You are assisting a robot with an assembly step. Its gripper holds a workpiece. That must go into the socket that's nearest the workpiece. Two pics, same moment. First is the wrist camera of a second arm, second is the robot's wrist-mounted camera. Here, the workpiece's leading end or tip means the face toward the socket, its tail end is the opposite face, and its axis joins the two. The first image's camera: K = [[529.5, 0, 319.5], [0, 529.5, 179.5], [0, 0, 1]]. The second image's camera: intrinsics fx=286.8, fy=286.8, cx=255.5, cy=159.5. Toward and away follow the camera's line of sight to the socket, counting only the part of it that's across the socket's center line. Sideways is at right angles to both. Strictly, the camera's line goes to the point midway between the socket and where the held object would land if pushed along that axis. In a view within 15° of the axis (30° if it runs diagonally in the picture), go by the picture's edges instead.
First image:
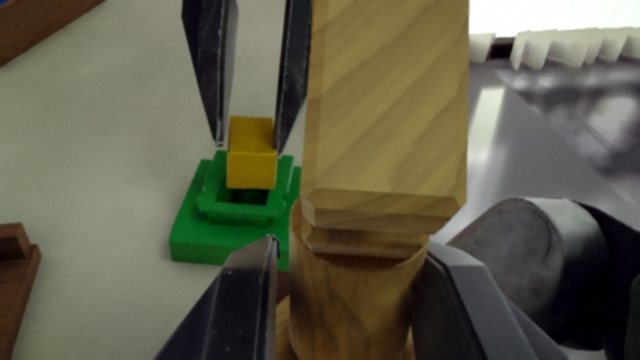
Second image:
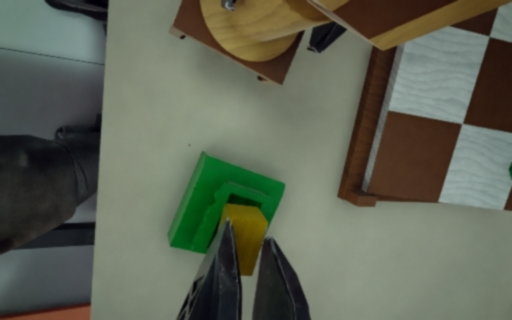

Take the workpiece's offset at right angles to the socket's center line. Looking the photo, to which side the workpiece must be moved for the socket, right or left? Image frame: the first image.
Left
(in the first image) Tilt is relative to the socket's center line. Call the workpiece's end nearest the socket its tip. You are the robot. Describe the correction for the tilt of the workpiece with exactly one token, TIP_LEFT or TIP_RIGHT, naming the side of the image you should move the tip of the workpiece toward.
TIP_RIGHT
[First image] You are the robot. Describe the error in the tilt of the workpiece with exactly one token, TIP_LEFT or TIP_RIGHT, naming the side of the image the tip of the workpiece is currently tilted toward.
TIP_LEFT
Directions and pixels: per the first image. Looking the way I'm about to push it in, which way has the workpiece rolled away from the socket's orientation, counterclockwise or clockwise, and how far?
Counterclockwise, 10°.
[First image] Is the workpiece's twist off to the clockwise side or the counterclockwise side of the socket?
counterclockwise
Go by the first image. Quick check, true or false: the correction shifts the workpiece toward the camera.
True
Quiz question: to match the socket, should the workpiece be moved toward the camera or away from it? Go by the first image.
Toward it
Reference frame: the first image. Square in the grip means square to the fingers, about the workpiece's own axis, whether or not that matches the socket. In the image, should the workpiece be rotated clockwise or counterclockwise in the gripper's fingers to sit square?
clockwise
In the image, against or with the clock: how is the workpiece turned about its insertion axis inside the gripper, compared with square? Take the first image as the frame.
against the clock
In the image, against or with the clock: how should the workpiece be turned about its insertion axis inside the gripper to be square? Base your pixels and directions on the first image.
with the clock
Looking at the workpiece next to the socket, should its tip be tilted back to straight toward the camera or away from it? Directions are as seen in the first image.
Its tip should be tilted back away from the camera.
